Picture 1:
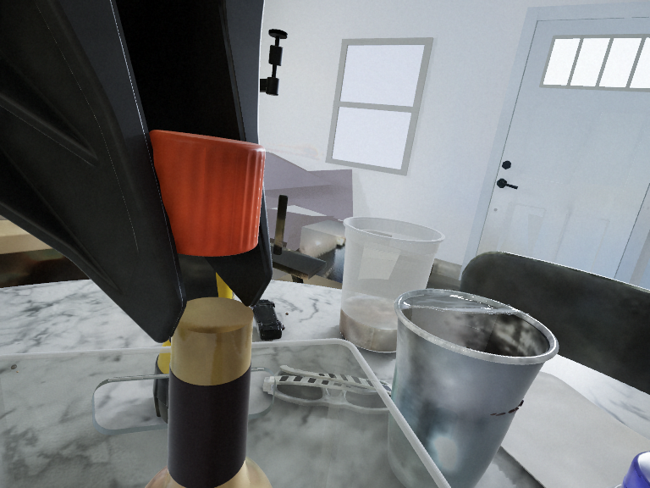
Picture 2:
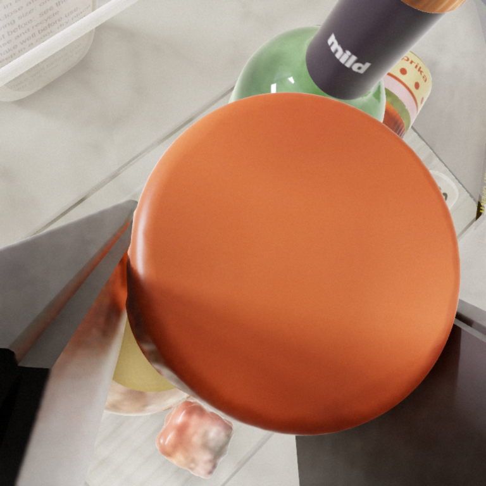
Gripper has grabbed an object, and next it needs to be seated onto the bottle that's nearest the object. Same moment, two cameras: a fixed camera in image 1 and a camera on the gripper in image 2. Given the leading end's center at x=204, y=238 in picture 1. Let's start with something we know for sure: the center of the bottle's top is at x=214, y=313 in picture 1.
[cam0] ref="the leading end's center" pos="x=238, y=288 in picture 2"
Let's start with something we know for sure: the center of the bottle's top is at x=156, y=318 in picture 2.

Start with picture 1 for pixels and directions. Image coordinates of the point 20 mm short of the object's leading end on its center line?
x=209, y=147
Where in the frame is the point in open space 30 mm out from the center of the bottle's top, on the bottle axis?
x=219, y=199
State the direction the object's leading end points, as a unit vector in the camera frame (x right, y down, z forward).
[-0.15, 0.95, 0.28]
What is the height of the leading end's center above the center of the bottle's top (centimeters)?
2.22 cm
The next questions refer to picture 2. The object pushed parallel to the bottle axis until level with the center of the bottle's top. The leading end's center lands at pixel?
x=206, y=302
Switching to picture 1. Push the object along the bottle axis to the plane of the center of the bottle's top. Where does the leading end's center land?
x=200, y=327
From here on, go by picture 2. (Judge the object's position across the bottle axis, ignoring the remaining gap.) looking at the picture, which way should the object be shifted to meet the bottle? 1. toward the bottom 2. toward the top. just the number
1
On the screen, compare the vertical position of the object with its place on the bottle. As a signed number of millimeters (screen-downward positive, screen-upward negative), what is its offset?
-2.4 mm
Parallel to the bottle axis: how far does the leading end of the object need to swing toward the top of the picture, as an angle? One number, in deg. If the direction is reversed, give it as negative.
+1
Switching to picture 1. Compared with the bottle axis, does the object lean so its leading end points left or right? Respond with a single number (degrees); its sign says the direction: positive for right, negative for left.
-1
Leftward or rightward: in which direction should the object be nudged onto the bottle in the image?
Rightward
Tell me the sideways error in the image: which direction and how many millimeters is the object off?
Left, 3.0 mm
